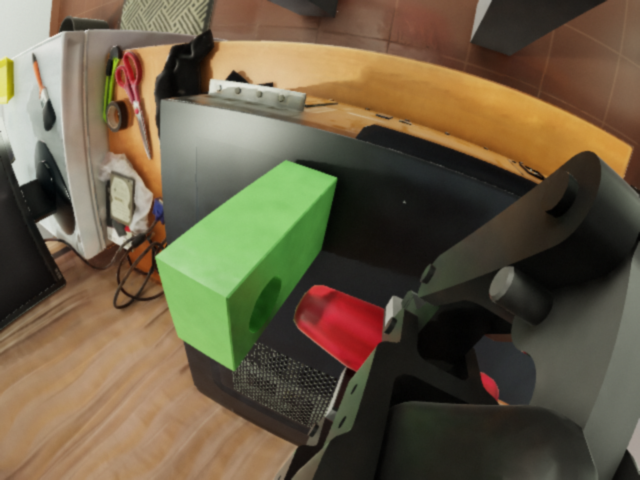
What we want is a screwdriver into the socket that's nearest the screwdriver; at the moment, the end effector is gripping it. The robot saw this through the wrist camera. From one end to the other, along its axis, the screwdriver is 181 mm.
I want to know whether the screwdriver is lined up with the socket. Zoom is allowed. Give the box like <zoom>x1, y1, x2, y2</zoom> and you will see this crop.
<zoom>200, 180, 390, 370</zoom>
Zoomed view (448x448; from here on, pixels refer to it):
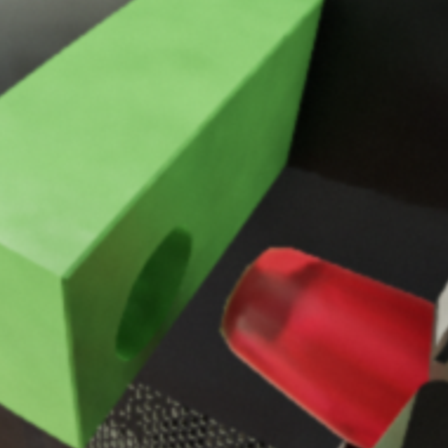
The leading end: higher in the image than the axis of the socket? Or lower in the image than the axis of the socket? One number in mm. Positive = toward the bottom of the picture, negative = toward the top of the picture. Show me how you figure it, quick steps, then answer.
Leading end at [237, 285], socket at [155, 293]
Gap along the axis ≈ 14.1 mm
Pushed straight in, it lands at [168, 253]
Its miss has a component of 42.1 px toward the top of the picture
Scale that way ≈ 5.41 px/mm
Offset = 42.1 / 5.41 = 7.8 mm
So: -7.8
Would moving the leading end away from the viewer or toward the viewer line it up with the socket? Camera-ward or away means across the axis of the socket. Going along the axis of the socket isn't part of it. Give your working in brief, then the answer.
Leading end at [237, 285], socket at [155, 293]
Gap along the axis ≈ 14.1 mm
Pushed straight in, it lands at [168, 253]
Its miss has a component of 6.1 px toward the viewer
Scale that way ≈ 1.56 px/mm
Offset = 6.1 / 1.56 = 3.9 mm
So: Away
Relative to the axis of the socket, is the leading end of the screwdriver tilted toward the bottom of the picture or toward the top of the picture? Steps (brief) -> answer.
Leading end at [237, 285]
30 mm back along its center line: [384, 370]
If it were straight, that would be at [394, 354]
The difference has a component of 18.3 px toward the bottom of the picture
At about 5.71 px/mm, that's 18.3 / 5.71 = 3.2 mm
Its tail end leans asin(3.2 / 30) = 6° that way, so its leading end points toward the top of the picture
So: Up
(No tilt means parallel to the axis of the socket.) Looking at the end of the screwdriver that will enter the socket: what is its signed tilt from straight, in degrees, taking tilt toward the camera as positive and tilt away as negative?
6°
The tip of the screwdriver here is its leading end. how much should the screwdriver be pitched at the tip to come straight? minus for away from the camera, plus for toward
-6°
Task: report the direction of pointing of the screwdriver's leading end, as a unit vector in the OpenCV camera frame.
[-0.86, -0.49, 0.13]
